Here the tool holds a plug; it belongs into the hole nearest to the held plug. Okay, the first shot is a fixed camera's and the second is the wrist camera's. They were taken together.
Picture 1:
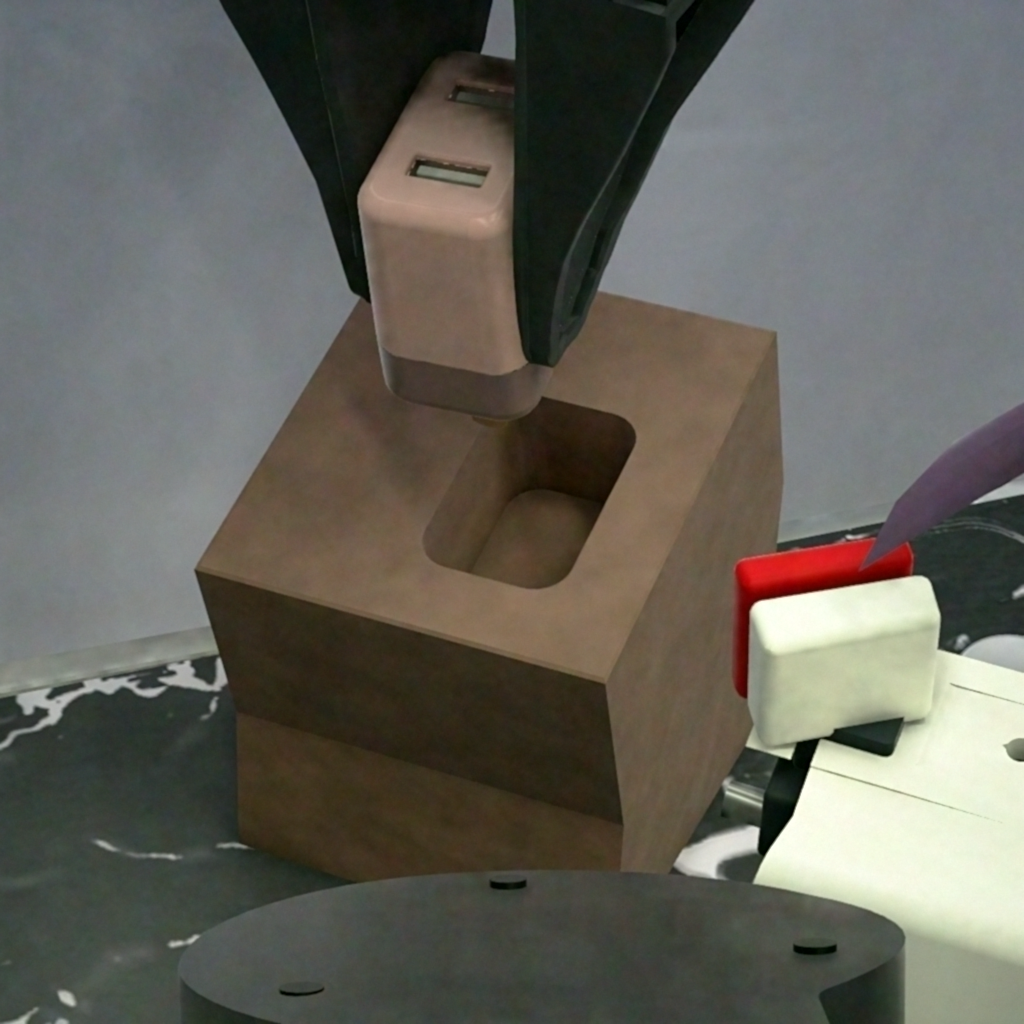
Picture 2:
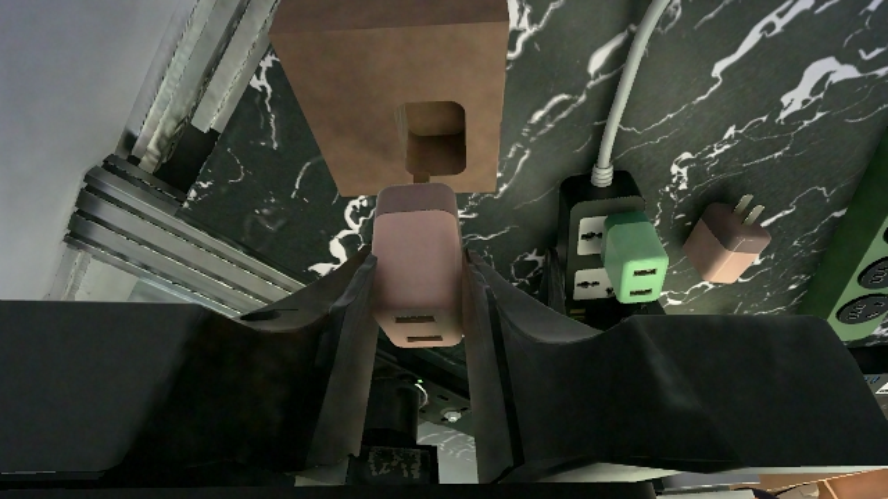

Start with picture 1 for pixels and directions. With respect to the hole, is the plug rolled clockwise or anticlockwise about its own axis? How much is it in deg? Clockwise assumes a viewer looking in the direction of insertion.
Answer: anticlockwise, 4 degrees
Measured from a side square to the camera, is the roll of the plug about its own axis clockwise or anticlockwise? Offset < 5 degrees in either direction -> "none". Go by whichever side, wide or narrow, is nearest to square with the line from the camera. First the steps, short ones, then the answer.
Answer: Across its leading end, its midline runs from (486, 394) to (520, 401)
Square to the camera, that would run from (485, 400) to (521, 395)
So it's rolled about 25° clockwise
Answer: clockwise
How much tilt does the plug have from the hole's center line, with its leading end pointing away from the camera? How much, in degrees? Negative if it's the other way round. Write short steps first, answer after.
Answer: Leading end at (503, 398)
50 mm back along its center line: (474, 184)
If it were straight, that would be at (470, 186)
The difference has a component of 2.1 px further from the camera
At about 4.3 px/mm, that's 2.1 / 4.3 = 0.5 mm
Its back end leans asin(0.5 / 50) = 1° that way, so its leading end points nearer to the camera
Answer: -1
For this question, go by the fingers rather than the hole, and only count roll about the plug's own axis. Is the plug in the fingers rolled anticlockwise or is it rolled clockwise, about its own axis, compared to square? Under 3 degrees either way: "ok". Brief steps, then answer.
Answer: Across its leading end, its midline runs from (486, 394) to (520, 401)
Square in the fingers, that would run from (487, 392) to (519, 403)
So it's rolled about 9° anticlockwise
Answer: anticlockwise
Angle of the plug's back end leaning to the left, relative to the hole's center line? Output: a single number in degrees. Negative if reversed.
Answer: -1
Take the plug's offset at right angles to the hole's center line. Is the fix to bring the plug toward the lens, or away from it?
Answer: Toward the lens, 1.8 mm.
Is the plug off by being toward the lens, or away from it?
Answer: Away from the lens, 1.8 mm.
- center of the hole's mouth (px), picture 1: (530, 488)
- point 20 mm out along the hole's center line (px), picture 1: (518, 413)
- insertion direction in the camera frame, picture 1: [0.10, 0.64, 0.76]
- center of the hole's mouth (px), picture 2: (432, 142)
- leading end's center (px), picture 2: (424, 183)
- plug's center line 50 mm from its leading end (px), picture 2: (420, 298)
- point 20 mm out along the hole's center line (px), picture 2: (431, 178)
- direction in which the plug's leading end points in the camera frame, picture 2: [0.00, -0.86, 0.52]
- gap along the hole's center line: 22.5 mm
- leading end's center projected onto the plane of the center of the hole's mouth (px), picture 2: (426, 142)
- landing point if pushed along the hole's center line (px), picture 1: (516, 483)
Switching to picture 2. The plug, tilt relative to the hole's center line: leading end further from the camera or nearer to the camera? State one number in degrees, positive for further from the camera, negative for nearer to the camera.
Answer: +1
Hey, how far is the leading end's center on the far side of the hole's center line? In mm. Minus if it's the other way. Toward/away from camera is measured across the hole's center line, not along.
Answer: -0.1
